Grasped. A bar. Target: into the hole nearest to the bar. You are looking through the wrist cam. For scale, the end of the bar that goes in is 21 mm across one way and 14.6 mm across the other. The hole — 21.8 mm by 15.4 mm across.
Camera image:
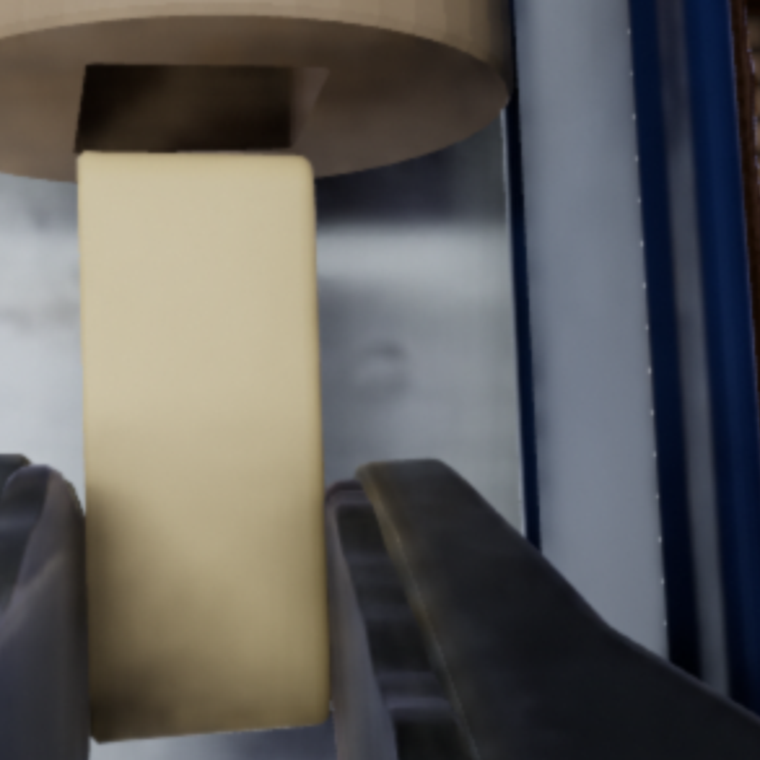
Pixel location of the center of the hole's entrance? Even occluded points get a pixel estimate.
[195, 111]
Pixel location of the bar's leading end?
[193, 166]
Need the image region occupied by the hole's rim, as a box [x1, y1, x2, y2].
[73, 63, 326, 153]
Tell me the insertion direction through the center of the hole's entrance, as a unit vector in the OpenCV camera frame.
[-0.02, -0.97, 0.23]
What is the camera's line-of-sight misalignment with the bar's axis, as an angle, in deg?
83 deg
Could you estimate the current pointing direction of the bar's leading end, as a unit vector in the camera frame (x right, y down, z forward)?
[-0.03, -0.99, 0.11]
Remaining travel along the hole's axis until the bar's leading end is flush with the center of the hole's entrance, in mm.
4.2 mm
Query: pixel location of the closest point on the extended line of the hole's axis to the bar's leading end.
[196, 173]
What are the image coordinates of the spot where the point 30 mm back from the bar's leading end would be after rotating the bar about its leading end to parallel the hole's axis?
[204, 633]
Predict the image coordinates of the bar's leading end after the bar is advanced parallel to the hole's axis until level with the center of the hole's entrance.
[191, 103]
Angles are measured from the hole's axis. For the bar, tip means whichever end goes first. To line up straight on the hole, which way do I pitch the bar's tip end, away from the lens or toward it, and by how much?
Away from the lens, 7°
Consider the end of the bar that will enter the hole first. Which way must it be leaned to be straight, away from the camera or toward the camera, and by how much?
Away from the camera, 7°
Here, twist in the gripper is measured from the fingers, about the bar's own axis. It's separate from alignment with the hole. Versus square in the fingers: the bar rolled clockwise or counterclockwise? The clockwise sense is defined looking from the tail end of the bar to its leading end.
clockwise
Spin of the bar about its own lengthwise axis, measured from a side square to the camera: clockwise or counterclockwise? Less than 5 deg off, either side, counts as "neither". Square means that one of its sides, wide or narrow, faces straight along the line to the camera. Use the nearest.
neither
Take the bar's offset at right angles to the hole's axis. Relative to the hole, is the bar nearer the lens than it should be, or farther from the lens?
Nearer
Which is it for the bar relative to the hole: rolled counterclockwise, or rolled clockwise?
counterclockwise
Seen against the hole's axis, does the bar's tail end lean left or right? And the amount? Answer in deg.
right, 1 deg
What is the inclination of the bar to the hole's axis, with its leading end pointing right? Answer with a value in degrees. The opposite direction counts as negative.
-1
